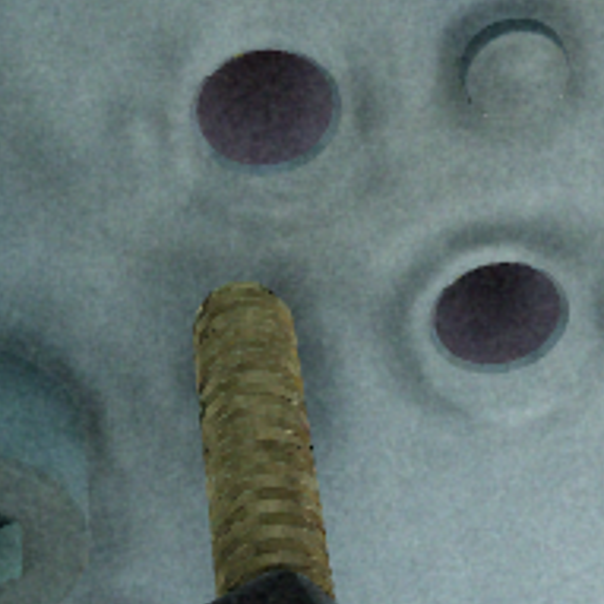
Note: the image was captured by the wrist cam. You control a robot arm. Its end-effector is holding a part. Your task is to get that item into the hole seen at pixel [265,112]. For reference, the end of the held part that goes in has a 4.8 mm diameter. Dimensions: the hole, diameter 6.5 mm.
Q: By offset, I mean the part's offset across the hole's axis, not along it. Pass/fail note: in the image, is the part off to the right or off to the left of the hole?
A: Off to the left
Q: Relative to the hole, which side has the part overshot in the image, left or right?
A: Left
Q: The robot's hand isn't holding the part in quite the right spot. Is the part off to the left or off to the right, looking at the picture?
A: It's off to the left.
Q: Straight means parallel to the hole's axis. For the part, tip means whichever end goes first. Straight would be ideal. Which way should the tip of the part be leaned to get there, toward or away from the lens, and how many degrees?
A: Toward the lens, 2°
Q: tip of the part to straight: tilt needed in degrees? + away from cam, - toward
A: -2°
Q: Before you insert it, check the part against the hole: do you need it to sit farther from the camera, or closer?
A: Closer
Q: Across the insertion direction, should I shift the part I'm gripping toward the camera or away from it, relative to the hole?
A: I should shift it toward the camera.
